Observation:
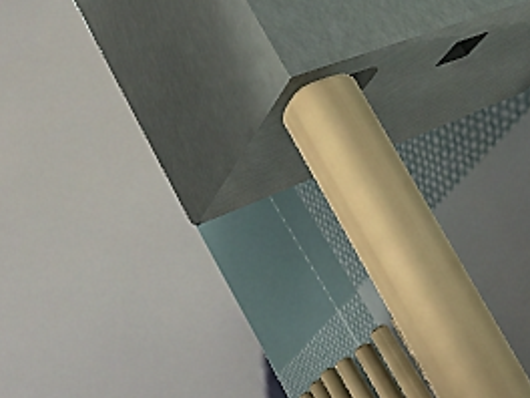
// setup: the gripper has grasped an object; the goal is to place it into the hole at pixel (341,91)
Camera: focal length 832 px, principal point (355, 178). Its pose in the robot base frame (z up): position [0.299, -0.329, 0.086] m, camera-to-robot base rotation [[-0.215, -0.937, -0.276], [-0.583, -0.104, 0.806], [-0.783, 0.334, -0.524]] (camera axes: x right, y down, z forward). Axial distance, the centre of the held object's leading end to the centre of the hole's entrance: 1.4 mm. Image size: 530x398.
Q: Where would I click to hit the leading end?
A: (314, 93)
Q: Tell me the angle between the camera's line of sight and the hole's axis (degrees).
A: 73 degrees
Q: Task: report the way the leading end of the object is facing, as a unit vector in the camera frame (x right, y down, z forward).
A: [-0.48, -0.85, 0.20]
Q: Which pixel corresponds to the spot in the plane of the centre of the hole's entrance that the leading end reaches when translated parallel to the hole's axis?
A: (306, 79)
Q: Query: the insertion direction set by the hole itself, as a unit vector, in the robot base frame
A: [0.85, 0.53, 0.00]
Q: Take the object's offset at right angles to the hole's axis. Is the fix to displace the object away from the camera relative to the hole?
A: Yes
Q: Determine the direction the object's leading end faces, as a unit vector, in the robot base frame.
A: [0.85, 0.53, -0.01]
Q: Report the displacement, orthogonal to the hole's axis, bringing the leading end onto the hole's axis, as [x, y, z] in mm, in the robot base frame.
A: [-2.8, 4.6, -6.1]
